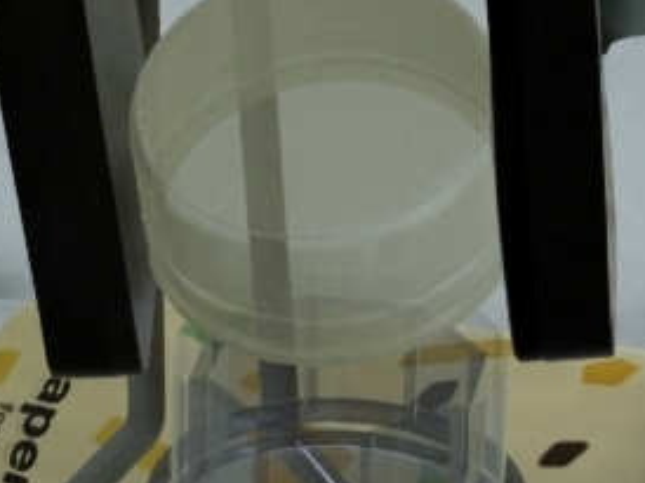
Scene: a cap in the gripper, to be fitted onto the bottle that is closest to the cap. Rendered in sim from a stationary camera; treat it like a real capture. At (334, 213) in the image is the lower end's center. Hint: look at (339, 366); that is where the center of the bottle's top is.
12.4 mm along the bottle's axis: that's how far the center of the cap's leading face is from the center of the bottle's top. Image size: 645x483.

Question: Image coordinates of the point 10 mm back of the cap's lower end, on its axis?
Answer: (320, 124)

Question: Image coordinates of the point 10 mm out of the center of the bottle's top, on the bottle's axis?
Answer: (342, 244)

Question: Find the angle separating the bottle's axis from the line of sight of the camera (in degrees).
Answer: 60.8

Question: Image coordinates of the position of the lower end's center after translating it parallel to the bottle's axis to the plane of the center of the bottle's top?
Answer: (331, 364)

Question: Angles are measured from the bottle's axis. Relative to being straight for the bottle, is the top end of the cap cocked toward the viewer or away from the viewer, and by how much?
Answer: Toward the viewer, 24.1°

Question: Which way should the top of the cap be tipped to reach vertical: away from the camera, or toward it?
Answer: away

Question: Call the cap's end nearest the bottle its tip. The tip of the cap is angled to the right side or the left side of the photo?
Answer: It is angled to the right side.
